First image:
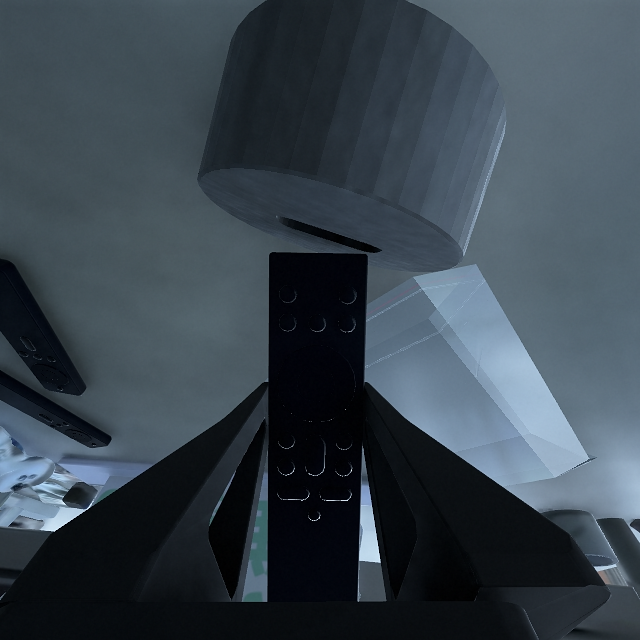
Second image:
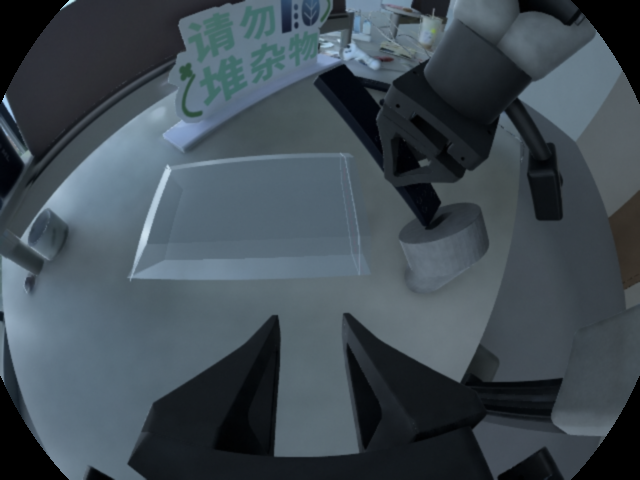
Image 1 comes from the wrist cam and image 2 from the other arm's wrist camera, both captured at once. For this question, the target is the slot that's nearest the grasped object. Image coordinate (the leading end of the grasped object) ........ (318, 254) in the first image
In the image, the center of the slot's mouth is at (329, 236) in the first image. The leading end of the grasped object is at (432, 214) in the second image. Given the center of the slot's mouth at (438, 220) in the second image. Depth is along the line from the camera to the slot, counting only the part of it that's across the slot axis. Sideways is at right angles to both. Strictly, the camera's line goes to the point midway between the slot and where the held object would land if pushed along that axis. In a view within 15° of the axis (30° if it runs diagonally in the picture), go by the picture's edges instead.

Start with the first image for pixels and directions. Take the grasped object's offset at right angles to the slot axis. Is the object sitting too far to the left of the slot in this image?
Yes

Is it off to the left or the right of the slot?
left

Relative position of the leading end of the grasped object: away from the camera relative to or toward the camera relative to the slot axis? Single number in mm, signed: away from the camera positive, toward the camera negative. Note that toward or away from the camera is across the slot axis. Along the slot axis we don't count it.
7.5

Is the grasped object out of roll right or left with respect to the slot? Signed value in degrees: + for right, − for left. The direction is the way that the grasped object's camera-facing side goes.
-6

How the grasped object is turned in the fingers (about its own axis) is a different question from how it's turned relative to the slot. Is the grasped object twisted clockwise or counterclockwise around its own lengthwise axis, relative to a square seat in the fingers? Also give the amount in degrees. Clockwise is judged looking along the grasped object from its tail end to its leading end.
0°

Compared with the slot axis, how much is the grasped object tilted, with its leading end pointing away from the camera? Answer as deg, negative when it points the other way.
1
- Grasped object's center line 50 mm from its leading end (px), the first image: (316, 377)
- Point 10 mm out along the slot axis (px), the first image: (321, 262)
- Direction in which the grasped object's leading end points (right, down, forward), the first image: [0.02, -1.00, -0.08]
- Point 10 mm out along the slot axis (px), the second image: (435, 211)
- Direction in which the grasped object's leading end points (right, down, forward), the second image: [0.64, 0.71, 0.30]
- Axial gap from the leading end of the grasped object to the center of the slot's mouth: 6.4 mm
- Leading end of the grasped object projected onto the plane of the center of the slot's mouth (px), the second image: (434, 220)
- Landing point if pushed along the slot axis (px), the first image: (323, 238)
